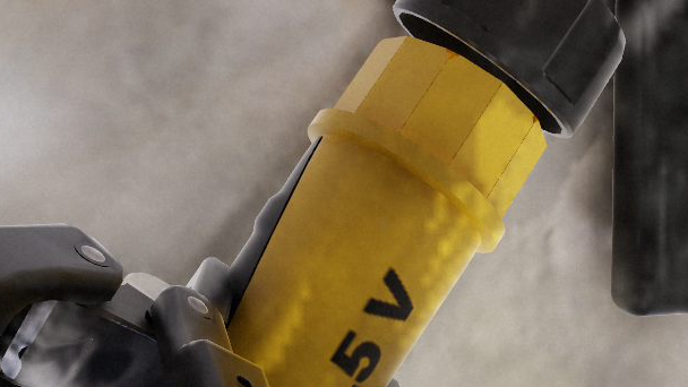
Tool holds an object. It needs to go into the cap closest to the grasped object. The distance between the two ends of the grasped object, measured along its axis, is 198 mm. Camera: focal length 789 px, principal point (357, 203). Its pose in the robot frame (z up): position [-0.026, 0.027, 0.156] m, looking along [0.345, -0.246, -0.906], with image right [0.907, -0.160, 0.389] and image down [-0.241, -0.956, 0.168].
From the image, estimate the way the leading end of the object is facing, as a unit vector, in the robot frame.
[0.76, 0.65, -0.10]
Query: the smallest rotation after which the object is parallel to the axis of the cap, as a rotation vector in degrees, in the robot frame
[10, -11, 4]
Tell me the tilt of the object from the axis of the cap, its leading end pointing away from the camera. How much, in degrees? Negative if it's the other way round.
15
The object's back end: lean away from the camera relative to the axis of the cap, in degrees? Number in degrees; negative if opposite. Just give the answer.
-15
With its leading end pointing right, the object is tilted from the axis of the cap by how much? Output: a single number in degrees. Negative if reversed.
-3
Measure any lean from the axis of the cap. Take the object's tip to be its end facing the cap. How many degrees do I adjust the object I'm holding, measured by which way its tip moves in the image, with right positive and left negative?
3°
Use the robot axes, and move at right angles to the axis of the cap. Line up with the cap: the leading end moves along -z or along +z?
-z
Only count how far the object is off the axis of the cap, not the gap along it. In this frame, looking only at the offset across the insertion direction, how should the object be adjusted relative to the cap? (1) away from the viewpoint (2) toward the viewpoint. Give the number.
1
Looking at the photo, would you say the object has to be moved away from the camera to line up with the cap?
Yes
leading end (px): (458, 100)
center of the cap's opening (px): (479, 74)
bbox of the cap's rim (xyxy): [399, 12, 562, 133]
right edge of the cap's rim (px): (560, 134)
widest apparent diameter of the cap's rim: 199 px
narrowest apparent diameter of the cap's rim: 31 px
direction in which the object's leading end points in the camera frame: [0.55, -0.82, 0.19]
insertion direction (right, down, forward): [0.59, -0.80, -0.07]
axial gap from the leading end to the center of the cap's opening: 8.2 mm
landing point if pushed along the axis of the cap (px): (479, 72)
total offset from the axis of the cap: 3.8 mm
